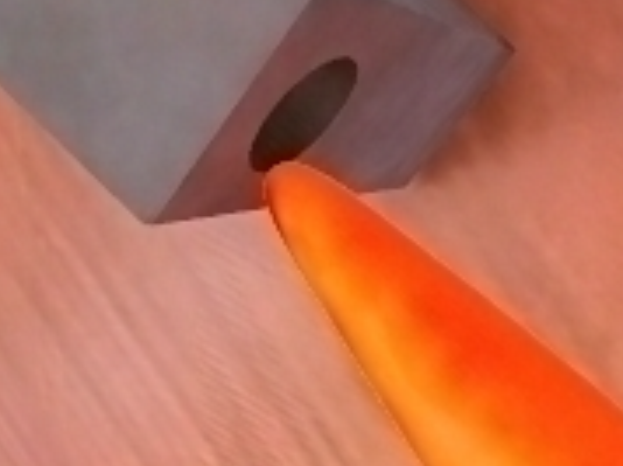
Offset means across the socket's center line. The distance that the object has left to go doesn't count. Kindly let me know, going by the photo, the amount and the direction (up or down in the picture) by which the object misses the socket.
Down, 7 mm

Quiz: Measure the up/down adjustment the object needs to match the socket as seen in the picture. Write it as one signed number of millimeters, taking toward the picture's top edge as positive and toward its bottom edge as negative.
+7 mm

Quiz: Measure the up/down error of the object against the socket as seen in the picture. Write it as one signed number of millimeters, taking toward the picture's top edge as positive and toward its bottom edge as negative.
-7 mm

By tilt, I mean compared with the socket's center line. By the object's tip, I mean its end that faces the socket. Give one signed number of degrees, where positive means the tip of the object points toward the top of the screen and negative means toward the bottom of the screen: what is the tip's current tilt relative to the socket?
4

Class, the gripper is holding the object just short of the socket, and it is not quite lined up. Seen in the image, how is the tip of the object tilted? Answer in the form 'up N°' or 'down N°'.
up 4°
